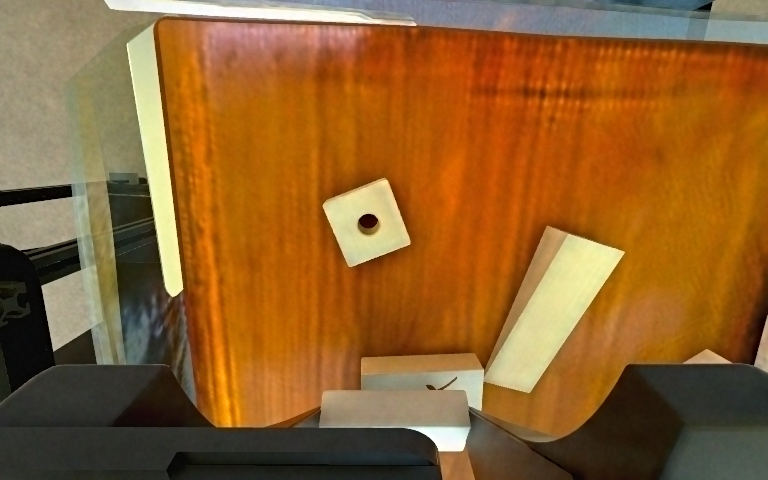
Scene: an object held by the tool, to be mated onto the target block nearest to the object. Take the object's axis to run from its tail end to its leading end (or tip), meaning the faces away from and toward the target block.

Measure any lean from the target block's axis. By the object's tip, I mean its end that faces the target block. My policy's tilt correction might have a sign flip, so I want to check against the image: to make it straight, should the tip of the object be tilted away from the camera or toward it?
The tip should be tilted away from the camera.
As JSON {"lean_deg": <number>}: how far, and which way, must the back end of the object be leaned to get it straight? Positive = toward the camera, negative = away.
{"lean_deg": 26}
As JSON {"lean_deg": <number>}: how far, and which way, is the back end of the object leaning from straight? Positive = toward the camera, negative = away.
{"lean_deg": -26}
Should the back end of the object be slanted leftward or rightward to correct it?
It should be slanted rightward.
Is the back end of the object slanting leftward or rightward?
It slants leftward.
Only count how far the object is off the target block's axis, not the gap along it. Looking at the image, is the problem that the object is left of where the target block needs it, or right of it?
It's left of it.
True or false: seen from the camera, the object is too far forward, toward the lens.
True
